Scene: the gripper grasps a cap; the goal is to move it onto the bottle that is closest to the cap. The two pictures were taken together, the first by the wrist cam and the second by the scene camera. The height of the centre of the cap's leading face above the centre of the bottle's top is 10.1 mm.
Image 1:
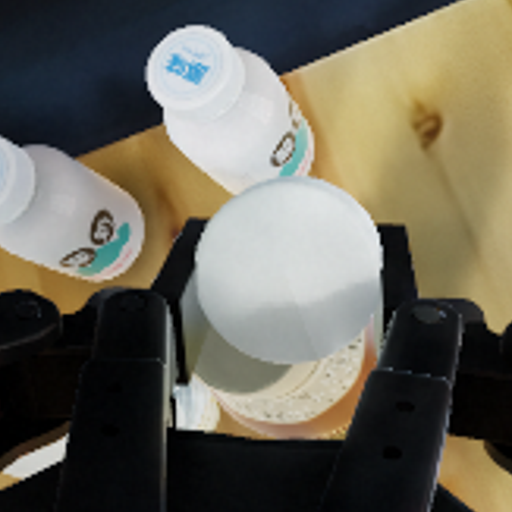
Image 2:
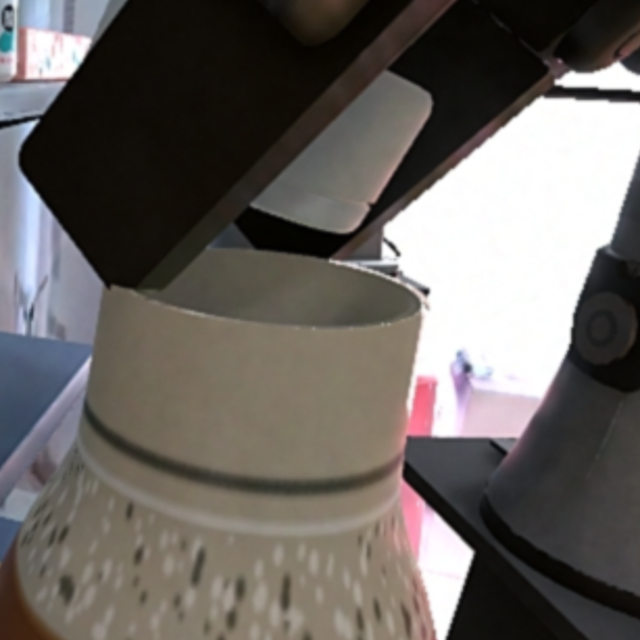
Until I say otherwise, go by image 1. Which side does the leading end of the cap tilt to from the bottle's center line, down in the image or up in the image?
Up

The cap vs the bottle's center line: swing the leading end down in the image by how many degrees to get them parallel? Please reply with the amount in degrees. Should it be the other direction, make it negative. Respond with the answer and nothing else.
+16

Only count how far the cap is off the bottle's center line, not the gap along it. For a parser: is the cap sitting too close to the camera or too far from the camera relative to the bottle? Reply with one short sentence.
It is too close to the camera.

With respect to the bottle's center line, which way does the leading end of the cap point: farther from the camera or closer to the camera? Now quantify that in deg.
Farther, 15°
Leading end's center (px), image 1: (294, 262)
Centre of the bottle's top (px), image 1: (239, 331)
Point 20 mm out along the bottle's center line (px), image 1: (210, 324)
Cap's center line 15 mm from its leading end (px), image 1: (286, 276)
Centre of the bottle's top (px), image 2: (258, 281)
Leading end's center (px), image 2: (209, 159)
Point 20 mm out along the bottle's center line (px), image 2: (293, 76)
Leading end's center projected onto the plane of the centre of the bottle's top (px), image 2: (199, 238)
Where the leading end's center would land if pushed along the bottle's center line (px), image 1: (304, 269)

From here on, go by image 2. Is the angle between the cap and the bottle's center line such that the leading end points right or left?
Left

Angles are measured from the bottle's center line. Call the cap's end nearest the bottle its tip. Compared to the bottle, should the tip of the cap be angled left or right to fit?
Right.

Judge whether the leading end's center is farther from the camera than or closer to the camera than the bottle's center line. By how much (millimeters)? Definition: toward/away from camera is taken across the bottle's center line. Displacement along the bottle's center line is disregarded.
Farther, 20.0 mm

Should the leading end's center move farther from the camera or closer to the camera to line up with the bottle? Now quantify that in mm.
Closer, 20.0 mm

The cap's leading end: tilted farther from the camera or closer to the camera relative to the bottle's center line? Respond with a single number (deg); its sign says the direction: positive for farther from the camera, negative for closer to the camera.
+1

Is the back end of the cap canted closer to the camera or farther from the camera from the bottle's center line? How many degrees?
Closer, 1°
